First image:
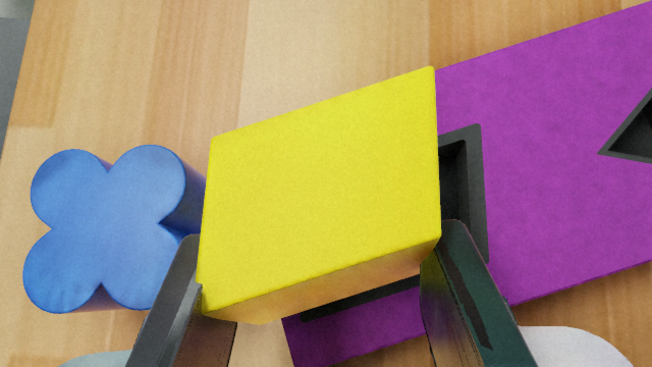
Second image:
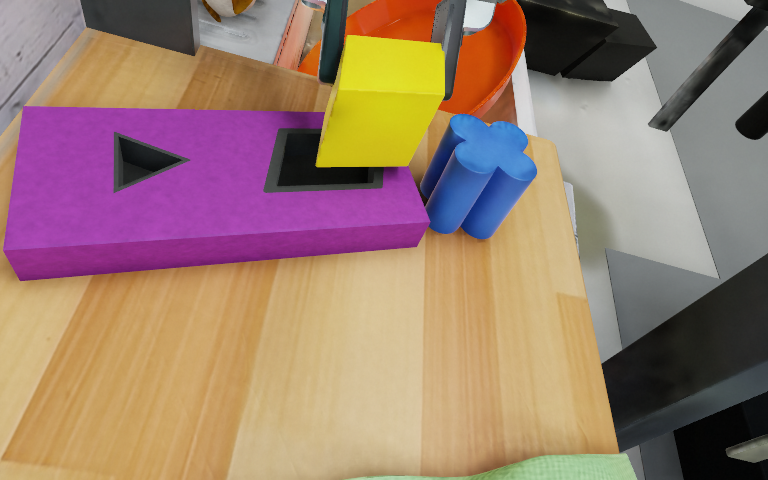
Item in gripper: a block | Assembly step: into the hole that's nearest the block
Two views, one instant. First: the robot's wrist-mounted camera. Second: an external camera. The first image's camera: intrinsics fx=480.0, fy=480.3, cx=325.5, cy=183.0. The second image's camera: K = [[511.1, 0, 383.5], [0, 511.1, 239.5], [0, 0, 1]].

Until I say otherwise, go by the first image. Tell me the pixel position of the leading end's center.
(340, 236)
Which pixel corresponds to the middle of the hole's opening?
(393, 219)
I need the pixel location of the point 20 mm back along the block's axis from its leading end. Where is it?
(331, 216)
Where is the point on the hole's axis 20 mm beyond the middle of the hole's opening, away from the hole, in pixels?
(398, 203)
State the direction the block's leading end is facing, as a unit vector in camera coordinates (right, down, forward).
[0.12, 0.30, 0.95]
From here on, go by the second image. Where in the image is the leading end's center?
(365, 141)
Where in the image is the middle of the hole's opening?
(330, 158)
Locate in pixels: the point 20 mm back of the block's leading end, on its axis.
(379, 105)
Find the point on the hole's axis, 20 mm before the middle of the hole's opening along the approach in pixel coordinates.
(339, 121)
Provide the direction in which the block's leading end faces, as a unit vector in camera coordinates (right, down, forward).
[-0.29, 0.52, 0.80]
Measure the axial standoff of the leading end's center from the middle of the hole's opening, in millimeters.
8.4
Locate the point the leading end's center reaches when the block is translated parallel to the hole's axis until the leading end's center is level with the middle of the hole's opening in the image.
(361, 155)
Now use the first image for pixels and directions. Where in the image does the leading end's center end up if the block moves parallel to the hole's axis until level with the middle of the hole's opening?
(342, 241)
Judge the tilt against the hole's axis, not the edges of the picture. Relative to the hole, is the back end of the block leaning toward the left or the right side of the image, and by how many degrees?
Toward the left side, 2 degrees
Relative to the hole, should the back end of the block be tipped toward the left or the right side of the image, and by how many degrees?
Toward the right side, 2 degrees
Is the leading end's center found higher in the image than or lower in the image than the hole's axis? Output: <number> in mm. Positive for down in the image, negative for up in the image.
5.4
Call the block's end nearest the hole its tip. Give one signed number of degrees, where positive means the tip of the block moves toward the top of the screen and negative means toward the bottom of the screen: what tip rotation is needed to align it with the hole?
4
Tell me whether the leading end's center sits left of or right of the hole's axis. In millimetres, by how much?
13.1 mm left
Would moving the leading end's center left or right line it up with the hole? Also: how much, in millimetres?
13.1 mm right
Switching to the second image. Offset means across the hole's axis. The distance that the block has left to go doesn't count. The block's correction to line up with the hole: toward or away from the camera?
Toward
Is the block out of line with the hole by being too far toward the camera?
No
